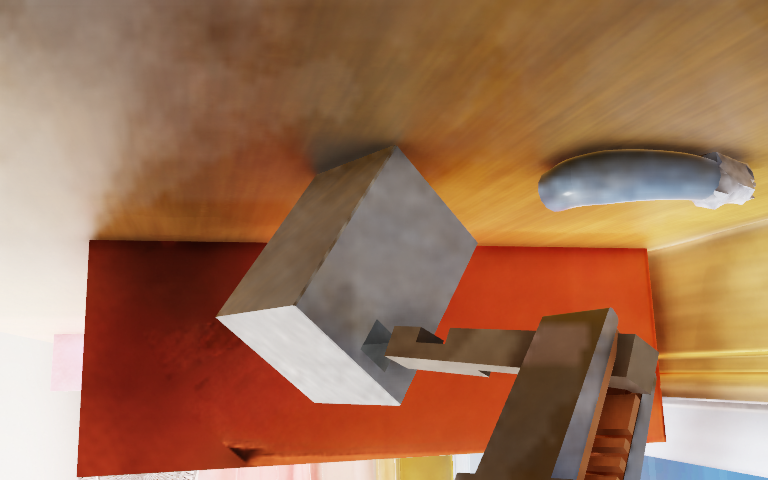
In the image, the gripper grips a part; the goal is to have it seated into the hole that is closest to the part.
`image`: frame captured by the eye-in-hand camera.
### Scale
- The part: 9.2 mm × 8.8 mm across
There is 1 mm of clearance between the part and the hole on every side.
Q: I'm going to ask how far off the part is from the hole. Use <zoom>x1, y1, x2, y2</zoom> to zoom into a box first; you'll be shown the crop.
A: <zoom>330, 240, 500, 410</zoom>
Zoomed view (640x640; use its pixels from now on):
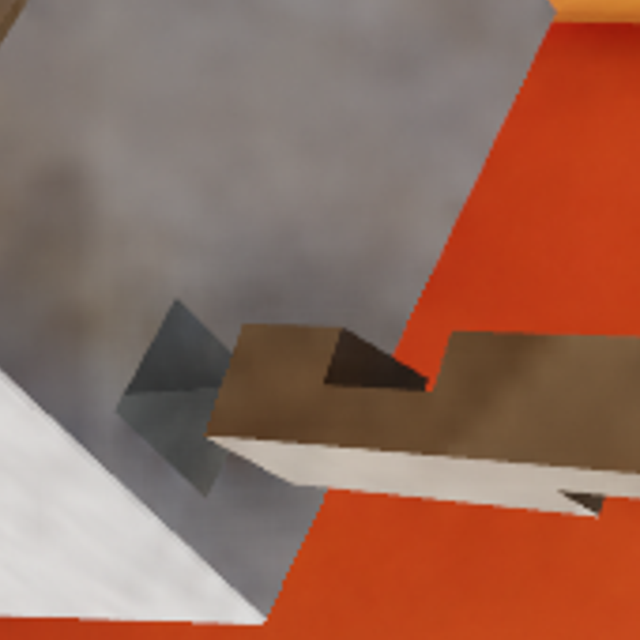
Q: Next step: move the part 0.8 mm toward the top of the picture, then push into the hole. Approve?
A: Not yet. Swing the part's tail end 5 degrees toward the top of the picture and 3 degrees further from the camera, pivoting on its leading end. Roll it 14 degrees clockwise, as seen from its tail end. Then make that move, and slide it straight in.
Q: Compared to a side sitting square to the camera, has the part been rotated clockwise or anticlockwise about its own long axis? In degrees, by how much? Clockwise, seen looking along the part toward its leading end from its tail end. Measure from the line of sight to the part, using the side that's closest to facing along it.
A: Clockwise, 20 degrees
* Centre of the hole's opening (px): (191,397)
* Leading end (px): (267,403)
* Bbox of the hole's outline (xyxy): [114, 297, 264, 499]
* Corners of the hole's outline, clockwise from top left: (176,297), (264,385), (206,499), (114,411)
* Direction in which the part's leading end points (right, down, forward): [-0.62, 0.08, 0.78]
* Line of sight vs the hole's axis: 42 degrees
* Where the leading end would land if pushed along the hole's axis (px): (189,408)
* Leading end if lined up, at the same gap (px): (269,392)
